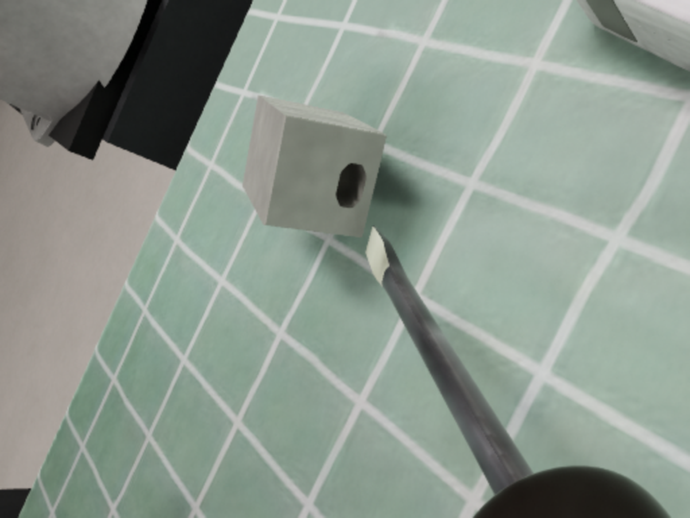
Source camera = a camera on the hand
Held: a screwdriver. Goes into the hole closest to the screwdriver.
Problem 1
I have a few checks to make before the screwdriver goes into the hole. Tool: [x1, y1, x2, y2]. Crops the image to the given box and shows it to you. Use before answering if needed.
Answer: [290, 130, 460, 300]
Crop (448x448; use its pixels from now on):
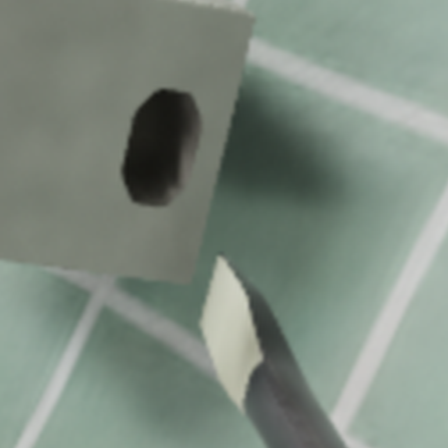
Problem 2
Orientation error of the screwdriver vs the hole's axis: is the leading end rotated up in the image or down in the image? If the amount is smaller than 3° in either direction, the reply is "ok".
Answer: ok
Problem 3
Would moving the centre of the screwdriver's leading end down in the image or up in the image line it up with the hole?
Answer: Up
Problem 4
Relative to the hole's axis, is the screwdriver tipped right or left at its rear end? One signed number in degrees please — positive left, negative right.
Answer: 8
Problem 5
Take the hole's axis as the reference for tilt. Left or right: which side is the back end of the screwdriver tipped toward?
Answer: Left
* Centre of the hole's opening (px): (162, 148)
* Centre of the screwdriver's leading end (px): (213, 290)
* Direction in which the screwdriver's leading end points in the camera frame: [-0.16, -0.36, 0.92]
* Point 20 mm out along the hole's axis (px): (222, 200)
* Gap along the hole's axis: 20.7 mm
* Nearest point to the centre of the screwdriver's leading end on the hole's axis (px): (224, 202)
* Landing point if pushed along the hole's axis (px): (153, 228)
